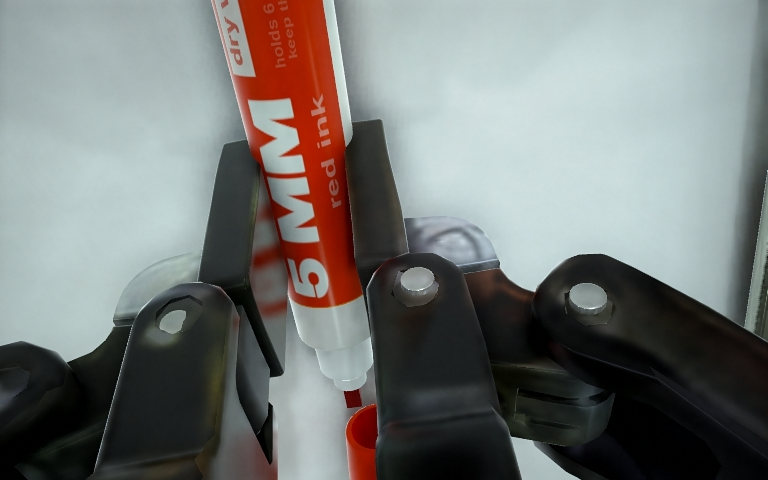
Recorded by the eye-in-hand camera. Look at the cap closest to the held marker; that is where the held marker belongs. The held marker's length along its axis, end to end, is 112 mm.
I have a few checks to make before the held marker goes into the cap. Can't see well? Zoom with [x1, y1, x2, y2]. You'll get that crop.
[210, 240, 450, 480]
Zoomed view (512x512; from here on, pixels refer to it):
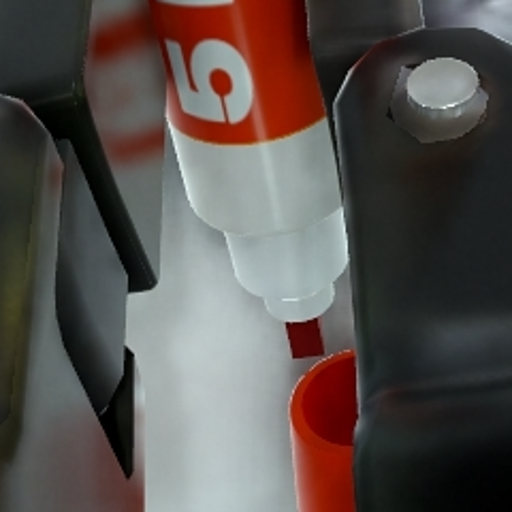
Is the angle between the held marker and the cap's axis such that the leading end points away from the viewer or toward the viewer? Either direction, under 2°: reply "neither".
neither
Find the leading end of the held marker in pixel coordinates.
[308, 346]
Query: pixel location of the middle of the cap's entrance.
[359, 399]
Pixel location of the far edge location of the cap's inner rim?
[350, 357]
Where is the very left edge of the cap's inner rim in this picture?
[302, 411]
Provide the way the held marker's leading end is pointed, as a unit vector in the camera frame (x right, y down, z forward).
[0.12, 0.86, 0.50]
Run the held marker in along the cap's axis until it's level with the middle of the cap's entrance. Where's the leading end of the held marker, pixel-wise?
[320, 406]
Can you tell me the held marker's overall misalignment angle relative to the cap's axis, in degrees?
0.6°
